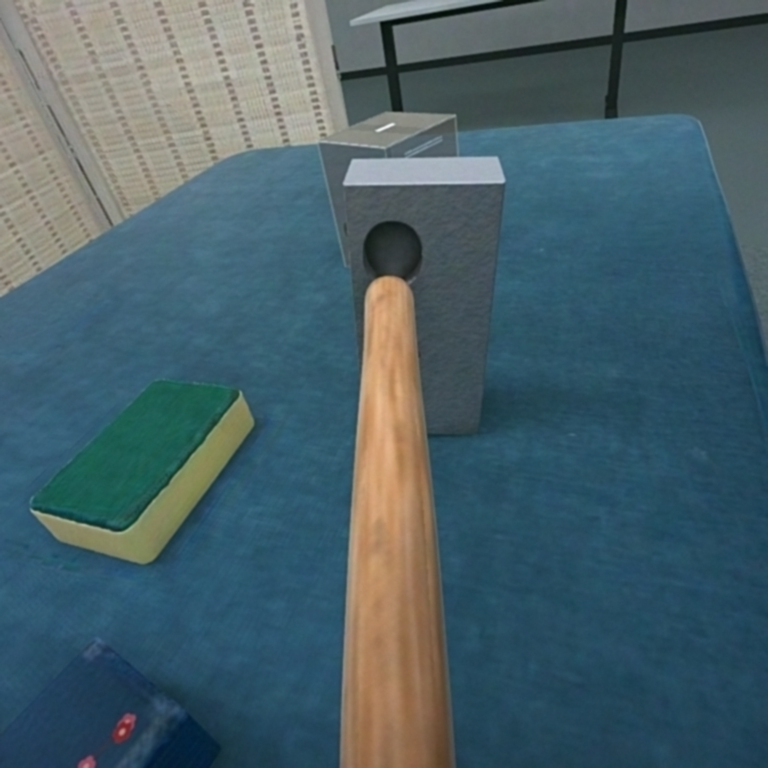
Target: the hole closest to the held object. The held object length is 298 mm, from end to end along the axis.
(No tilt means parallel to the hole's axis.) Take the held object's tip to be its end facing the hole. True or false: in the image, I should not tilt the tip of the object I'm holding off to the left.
True
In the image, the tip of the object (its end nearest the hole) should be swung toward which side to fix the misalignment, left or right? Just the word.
right
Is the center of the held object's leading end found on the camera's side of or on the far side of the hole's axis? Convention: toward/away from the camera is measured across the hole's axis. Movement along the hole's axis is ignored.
Far side
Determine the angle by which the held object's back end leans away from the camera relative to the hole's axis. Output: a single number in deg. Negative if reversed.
-6
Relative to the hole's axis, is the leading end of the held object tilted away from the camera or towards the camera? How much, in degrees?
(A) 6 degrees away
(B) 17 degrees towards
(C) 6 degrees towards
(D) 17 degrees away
A
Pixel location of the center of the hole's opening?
[392, 256]
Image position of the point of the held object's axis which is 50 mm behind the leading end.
[390, 366]
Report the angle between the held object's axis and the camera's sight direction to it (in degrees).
25 degrees
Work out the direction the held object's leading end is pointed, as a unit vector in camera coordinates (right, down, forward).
[0.00, -0.56, 0.83]
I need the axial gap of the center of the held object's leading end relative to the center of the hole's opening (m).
0.022 m
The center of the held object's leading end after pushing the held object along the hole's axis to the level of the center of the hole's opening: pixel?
[392, 278]
